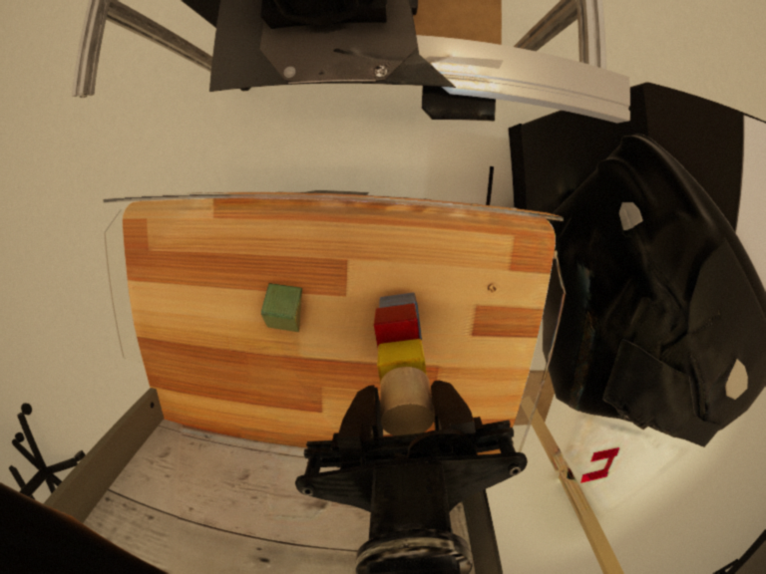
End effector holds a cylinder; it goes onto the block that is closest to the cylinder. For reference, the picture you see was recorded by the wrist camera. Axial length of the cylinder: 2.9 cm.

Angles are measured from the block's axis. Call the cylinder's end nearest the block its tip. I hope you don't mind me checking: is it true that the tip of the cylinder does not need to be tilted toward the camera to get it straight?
Yes
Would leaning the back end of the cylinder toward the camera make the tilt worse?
No
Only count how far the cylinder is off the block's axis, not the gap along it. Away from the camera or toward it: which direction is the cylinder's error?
Toward the camera.
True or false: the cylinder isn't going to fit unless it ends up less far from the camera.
False
